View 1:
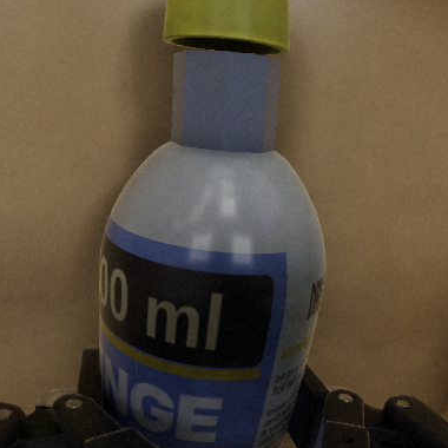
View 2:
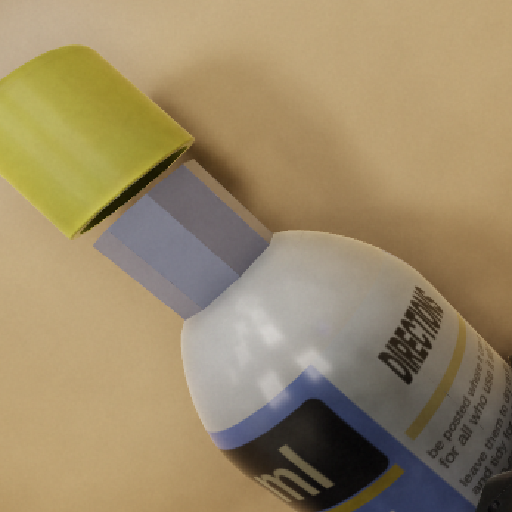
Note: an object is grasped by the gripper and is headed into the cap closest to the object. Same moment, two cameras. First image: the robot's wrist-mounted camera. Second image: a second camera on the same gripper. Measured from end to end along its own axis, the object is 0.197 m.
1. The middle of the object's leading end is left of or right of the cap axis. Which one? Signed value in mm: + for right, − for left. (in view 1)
0.5
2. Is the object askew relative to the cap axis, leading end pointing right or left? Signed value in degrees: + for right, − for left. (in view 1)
-1
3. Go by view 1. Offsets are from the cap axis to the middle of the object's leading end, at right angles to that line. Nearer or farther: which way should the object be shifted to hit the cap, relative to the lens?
Farther
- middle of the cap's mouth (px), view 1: (225, 45)
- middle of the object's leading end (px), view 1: (227, 56)
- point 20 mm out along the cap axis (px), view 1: (221, 117)
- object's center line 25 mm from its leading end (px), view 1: (222, 147)
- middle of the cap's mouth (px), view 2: (136, 188)
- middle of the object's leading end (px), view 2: (144, 200)
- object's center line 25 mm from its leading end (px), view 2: (232, 277)
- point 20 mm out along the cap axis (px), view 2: (206, 252)
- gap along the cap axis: 3.1 mm
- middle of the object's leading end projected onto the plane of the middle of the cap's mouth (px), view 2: (133, 190)
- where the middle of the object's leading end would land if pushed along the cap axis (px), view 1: (227, 45)
